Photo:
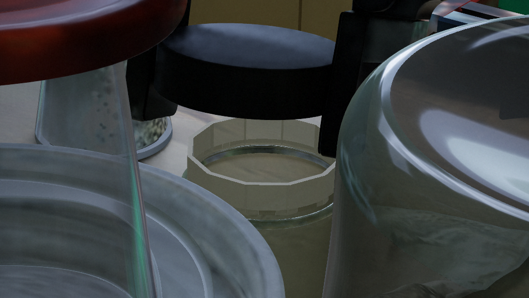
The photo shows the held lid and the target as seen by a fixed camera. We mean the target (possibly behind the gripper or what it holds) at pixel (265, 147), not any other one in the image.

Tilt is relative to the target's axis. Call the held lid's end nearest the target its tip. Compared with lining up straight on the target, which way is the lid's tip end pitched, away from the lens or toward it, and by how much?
Toward the lens, 8.2°

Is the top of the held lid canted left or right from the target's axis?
Right

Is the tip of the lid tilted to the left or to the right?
The tip is tilted to the left.

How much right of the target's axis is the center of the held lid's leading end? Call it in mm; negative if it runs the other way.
-4.8

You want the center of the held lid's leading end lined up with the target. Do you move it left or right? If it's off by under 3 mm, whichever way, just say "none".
Right

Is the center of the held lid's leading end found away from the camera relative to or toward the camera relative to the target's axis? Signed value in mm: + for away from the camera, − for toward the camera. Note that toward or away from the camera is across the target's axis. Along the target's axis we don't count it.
-10.4

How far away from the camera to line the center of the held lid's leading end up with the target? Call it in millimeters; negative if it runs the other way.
10.4

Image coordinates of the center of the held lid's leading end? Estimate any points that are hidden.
(249, 92)

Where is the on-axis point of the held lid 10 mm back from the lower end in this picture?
(252, 56)

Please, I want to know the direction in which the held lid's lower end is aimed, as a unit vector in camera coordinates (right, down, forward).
[-0.09, 0.94, 0.32]

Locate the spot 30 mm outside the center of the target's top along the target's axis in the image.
(268, 48)

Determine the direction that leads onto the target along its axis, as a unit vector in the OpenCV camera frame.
[-0.03, 0.89, 0.46]

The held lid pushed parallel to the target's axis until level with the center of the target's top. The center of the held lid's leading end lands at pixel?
(247, 164)

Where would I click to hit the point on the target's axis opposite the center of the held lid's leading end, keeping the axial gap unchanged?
(267, 77)
